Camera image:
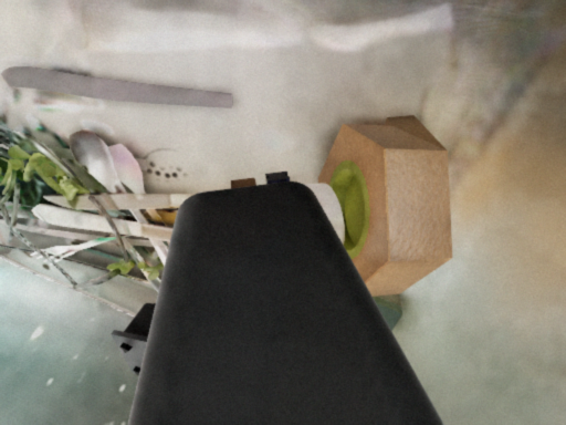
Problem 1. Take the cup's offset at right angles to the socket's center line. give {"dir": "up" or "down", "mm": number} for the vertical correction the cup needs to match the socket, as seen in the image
{"dir": "up", "mm": 5}

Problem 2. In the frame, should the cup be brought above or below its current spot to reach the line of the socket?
Above

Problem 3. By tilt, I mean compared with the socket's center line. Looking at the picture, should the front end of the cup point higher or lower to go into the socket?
lower

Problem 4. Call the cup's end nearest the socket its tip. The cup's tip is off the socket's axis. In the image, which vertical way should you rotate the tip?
Down

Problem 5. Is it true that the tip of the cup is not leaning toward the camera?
No

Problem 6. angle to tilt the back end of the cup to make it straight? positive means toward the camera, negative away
+2°
